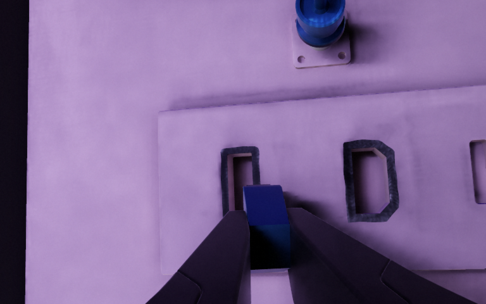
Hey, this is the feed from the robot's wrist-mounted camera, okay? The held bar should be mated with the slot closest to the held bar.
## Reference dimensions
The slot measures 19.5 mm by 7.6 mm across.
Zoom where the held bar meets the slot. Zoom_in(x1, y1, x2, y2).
zoom_in(130, 64, 370, 304)
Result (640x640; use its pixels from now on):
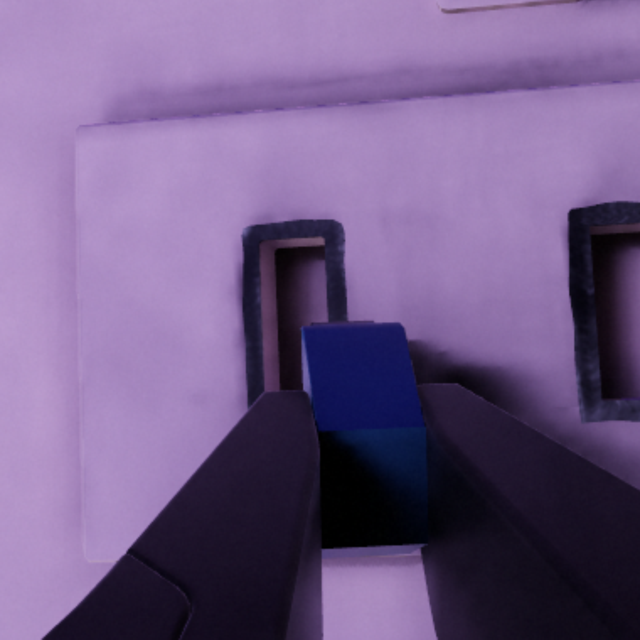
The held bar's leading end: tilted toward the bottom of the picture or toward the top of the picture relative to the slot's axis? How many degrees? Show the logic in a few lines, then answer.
Leading end at (345, 411)
20 mm back along its center line: (365, 468)
If it were straight, that would be at (312, 419)
The difference has a component of 49.0 px toward the bottom of the picture
At about 11.86 px/mm, that's 49.0 / 11.86 = 4.1 mm
Its tail end leans asin(4.1 / 20) = 12° that way, so its leading end points toward the top of the picture
=> Up, 12°
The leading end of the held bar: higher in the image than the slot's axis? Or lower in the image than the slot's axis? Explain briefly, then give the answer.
Leading end at (345, 411), slot at (294, 325)
Gap along the axis ≈ 7.6 mm
Pushed straight in, it lands at (354, 409)
Its miss has a component of 83.4 px toward the bottom of the picture
Scale that way ≈ 9.26 px/mm
Offset = 83.4 / 9.26 = 9.0 mm
=> Lower
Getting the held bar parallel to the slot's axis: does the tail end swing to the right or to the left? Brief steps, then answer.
Leading end at (345, 411)
20 mm back along its center line: (365, 468)
If it were straight, that would be at (312, 419)
The difference has a component of 51.2 px to the right
At about 11.57 px/mm, that's 51.2 / 11.57 = 4.4 mm
Its tail end leans asin(4.4 / 20) = 13° that way, so its leading end points to the left
=> Left
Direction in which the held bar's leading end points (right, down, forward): [-0.05, -0.10, 0.99]
